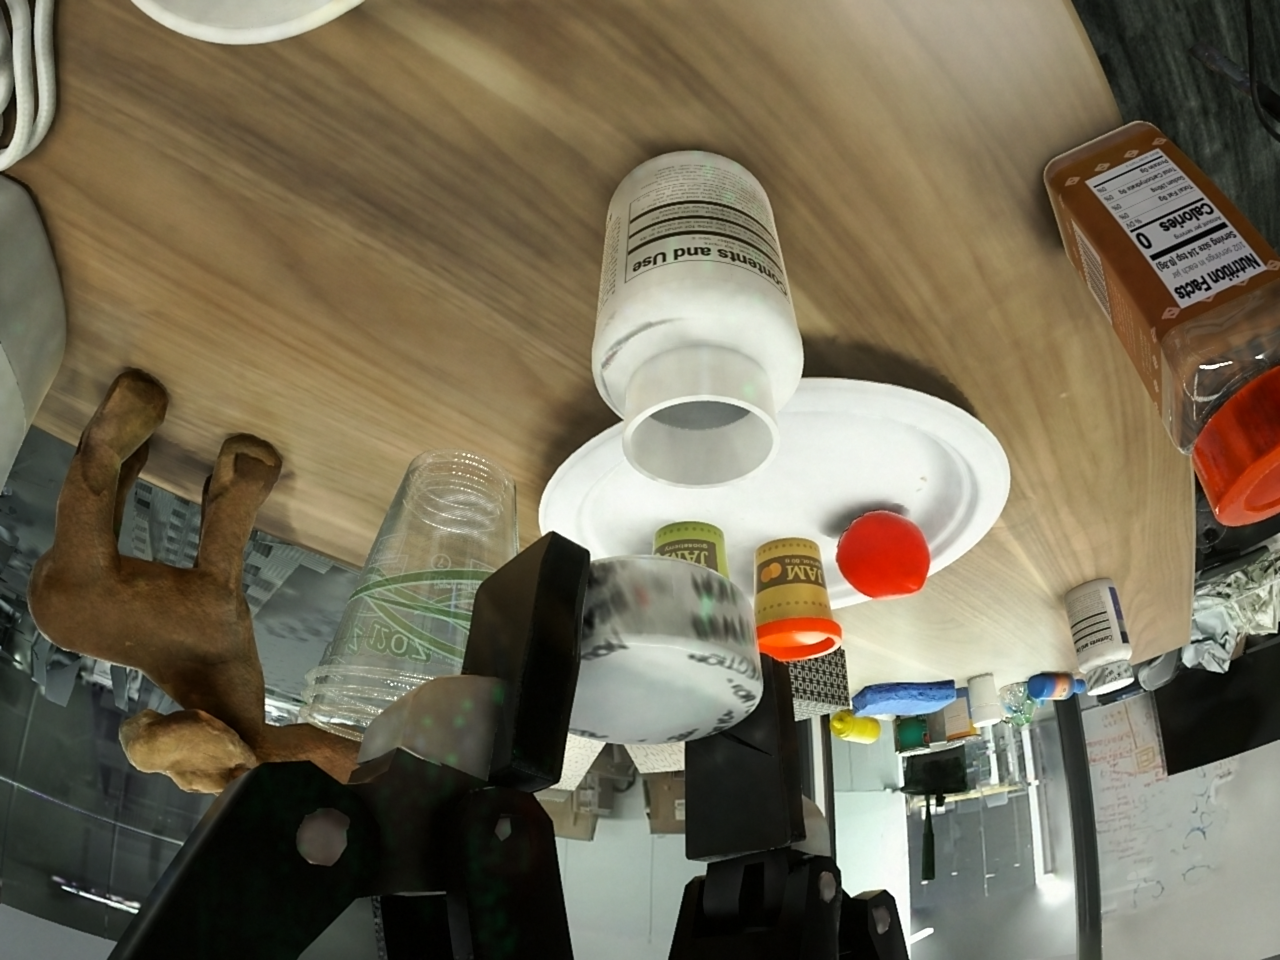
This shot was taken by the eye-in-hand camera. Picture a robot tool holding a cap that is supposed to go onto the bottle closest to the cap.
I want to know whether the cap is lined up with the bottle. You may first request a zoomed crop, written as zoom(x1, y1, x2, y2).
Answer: zoom(410, 270, 990, 850)
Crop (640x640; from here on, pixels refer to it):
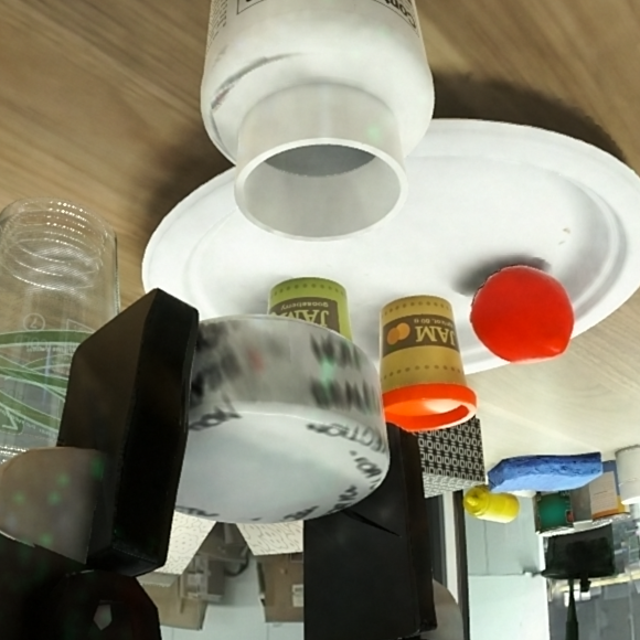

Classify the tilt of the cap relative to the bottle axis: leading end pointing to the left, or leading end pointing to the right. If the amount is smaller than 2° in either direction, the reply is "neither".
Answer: neither

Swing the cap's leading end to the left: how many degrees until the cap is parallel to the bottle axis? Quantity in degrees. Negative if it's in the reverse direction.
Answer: -1

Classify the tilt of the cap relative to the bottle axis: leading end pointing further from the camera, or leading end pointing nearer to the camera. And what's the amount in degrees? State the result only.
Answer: Further, 13°

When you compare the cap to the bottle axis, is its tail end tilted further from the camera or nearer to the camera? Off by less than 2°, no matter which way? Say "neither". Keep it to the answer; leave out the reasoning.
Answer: Nearer

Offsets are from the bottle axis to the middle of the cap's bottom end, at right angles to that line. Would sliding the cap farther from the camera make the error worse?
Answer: Yes

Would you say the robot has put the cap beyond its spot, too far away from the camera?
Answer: Yes

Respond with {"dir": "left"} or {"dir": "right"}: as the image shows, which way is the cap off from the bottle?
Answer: {"dir": "left"}

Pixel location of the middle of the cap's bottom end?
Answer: (255, 385)

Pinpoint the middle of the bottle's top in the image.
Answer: (321, 195)

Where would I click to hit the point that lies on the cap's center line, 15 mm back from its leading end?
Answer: (254, 470)

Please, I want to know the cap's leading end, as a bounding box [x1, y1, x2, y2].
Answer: [133, 308, 377, 442]

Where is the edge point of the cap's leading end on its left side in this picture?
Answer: (134, 385)

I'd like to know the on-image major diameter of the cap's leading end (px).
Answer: 245 px

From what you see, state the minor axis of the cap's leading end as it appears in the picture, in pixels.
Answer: 134 px

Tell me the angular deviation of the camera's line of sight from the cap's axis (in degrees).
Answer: 57°

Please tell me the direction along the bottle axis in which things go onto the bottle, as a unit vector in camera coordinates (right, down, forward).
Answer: [0.03, -0.84, 0.54]

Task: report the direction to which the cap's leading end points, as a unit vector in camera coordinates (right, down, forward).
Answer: [0.01, -0.70, 0.72]

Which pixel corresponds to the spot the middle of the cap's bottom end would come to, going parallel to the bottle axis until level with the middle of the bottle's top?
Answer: (259, 206)

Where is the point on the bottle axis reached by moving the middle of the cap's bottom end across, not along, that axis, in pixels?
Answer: (326, 378)

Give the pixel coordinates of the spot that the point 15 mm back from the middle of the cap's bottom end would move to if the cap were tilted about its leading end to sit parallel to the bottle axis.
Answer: (252, 478)
